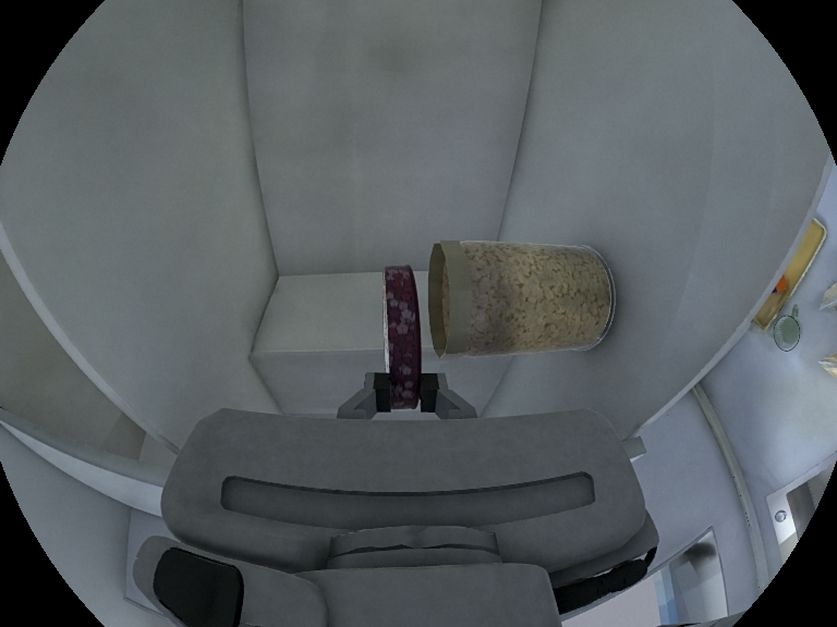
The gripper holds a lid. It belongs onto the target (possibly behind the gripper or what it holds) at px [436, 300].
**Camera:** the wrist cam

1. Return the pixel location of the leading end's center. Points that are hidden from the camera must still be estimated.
(410, 336)
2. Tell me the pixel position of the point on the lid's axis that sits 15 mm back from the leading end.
(390, 337)
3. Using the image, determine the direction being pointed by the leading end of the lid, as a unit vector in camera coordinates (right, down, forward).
[0.99, -0.03, 0.14]
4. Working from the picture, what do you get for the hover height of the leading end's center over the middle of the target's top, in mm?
23.0 mm
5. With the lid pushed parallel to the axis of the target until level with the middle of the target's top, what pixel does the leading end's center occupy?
(442, 335)
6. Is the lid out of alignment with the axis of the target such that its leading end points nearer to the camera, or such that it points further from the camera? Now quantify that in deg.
further, 0.7 degrees
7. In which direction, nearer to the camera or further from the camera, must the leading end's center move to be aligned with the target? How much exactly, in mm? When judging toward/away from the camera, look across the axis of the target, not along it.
Hard to tell from this view: somewhere between 12.0 mm further and 31.0 mm further. A closer look or another angle would help.
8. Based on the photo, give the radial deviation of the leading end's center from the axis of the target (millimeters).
33.0 mm
